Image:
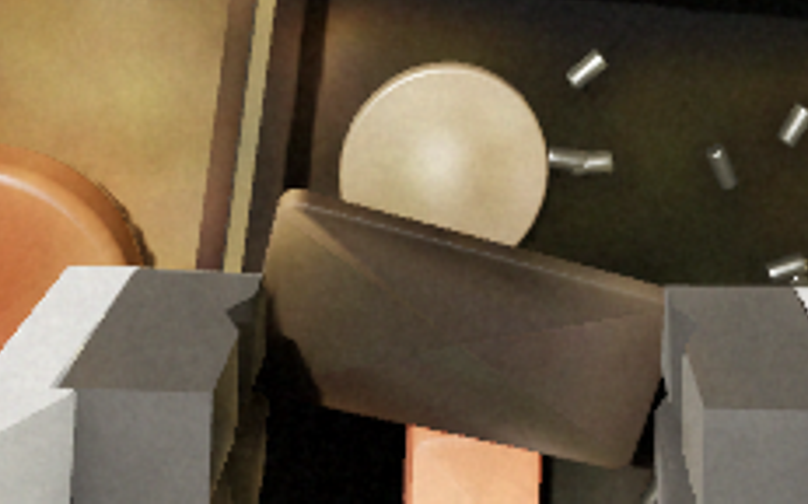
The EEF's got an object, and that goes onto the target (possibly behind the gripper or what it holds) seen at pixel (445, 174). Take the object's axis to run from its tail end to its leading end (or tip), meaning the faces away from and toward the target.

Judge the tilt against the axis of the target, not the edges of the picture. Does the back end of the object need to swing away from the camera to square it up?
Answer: No

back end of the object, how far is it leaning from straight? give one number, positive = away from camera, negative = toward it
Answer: +10.7°

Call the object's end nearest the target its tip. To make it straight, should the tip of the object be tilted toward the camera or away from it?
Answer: The tip should be tilted 10.7° away from the camera.

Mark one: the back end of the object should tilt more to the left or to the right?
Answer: right

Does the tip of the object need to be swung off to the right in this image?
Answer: No.

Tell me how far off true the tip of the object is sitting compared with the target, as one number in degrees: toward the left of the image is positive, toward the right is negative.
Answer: -7.7°

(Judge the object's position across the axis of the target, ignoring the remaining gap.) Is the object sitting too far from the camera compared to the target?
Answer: Yes

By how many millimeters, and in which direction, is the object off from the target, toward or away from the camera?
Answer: 2.0 mm away from the camera
